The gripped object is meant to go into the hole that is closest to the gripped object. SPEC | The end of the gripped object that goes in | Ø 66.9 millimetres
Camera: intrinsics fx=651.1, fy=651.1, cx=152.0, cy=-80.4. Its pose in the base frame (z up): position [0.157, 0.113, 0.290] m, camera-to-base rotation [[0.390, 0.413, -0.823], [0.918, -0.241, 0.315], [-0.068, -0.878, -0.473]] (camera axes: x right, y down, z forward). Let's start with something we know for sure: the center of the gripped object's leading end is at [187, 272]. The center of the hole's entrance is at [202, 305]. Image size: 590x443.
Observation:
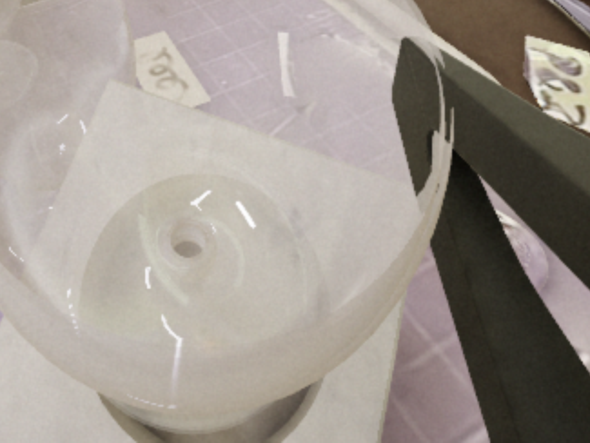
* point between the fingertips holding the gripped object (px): [185, 72]
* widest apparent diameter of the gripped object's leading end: 286 px
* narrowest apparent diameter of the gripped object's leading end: 256 px
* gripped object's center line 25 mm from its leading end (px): [188, 241]
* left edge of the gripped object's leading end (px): [60, 271]
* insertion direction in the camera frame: [0.12, 0.56, 0.82]
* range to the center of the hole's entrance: 20.5 cm
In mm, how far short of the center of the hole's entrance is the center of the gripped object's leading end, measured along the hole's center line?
Can't tell exactly from nearly end-on: probably 0 to 15 mm. A side view would help.
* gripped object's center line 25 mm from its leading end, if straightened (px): [179, 260]
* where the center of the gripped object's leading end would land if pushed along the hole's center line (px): [190, 276]
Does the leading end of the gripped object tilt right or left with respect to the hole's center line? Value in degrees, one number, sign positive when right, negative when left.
-5
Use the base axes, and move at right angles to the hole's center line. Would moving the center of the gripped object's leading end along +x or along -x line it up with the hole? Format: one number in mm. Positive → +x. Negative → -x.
6.7
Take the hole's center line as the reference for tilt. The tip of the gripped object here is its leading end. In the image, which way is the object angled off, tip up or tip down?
Tip down
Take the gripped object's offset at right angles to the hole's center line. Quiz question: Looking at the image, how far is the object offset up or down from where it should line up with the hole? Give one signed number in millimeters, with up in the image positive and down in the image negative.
+6.7 mm
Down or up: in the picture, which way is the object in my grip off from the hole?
up
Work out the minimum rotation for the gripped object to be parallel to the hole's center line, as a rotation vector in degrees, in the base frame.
[8, 6, -2]
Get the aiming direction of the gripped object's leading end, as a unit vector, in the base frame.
[-0.31, 0.10, -0.95]
